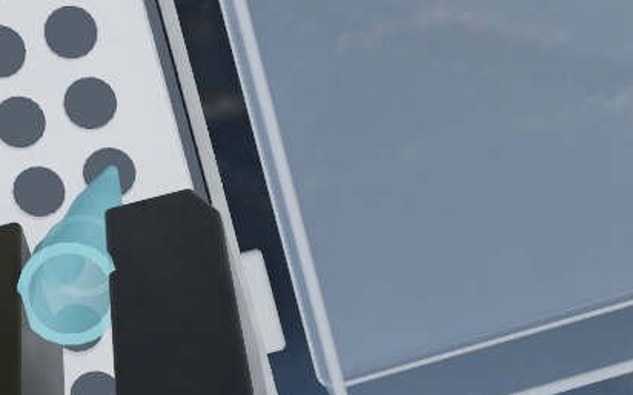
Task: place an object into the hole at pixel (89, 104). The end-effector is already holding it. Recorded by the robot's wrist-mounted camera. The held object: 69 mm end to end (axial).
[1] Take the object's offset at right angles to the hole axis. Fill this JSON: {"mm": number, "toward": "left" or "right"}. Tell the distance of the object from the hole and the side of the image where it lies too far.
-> {"mm": 3.7, "toward": "right"}
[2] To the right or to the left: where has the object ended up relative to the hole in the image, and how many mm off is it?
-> To the right, 3.7 mm
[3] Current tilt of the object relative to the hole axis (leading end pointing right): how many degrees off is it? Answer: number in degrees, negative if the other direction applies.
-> 1
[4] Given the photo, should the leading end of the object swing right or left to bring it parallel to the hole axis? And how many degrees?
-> 1° left
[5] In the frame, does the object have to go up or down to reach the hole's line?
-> It has to go up in the frame.
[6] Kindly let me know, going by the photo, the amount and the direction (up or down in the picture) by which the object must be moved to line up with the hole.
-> Up, 6.6 mm
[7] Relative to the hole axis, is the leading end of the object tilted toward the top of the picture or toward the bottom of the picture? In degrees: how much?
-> 1° down
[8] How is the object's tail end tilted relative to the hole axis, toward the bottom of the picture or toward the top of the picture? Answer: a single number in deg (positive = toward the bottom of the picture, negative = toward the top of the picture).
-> -1
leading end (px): (111, 171)
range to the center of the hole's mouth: 22.7 cm
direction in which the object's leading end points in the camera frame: [0.06, -0.15, 0.99]
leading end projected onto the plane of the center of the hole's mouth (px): (115, 150)
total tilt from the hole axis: 2°
